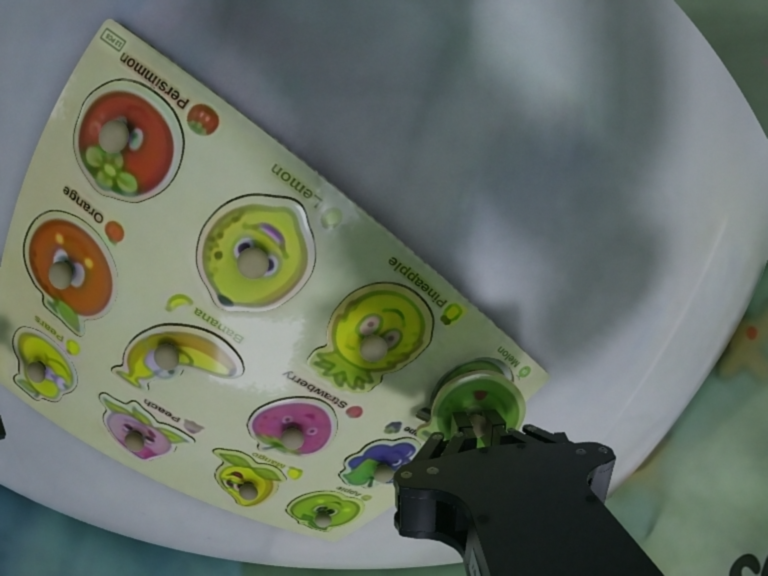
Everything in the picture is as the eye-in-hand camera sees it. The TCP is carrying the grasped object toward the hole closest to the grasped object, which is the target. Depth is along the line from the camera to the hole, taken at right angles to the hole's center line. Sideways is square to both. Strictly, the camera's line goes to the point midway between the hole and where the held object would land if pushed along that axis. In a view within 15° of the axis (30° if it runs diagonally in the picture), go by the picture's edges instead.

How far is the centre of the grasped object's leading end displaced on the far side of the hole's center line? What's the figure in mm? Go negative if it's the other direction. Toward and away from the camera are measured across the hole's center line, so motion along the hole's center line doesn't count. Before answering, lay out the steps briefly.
Leading end at [470, 421], hole at [466, 401]
Gap along the axis ≈ 17.3 mm
Pushed straight in, it lands at [460, 400]
Its miss has a component of 3.8 px toward the camera
Scale that way ≈ 1.08 px/mm
Offset = 3.8 / 1.08 = 3.5 mm
Answer: -3.5

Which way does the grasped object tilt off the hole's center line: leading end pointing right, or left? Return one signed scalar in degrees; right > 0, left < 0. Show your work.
Leading end at [470, 421]
10 mm back along its center line: [474, 431]
If it were straight, that would be at [477, 434]
The difference has a component of 1.4 px left
At about 1.9 px/mm, that's 1.4 / 1.9 = 0.7 mm
Its rear end leans asin(0.7 / 10) = 4° that way, so its leading end points right
Answer: 4

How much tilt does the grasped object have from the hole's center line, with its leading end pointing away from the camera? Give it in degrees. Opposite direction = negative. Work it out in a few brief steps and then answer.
Leading end at [470, 421]
10 mm back along its center line: [474, 431]
If it were straight, that would be at [477, 434]
The difference has a component of 3.0 px toward the camera
At about 1.05 px/mm, that's 3.0 / 1.05 = 2.9 mm
Its rear end leans asin(2.9 / 10) = 17° that way, so its leading end points away from the camera
Answer: 17
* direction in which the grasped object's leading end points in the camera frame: [0.01, -0.23, 0.97]
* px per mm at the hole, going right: 1.7
